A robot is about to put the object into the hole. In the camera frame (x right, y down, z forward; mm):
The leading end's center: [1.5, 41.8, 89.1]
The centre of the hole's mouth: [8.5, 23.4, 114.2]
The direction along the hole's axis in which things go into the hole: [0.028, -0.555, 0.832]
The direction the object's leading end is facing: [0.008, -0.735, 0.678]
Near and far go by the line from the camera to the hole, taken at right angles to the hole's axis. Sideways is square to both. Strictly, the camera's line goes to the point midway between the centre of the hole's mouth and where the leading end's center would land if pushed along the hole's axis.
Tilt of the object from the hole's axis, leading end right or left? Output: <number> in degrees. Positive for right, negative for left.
-1
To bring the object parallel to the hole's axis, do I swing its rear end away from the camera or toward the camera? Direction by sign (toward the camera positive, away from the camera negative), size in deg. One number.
14
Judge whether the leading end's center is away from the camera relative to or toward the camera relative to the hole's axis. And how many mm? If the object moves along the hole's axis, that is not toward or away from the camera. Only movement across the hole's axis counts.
away, 1.1 mm
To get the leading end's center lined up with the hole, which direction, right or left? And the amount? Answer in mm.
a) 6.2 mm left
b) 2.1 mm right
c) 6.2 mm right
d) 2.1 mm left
c
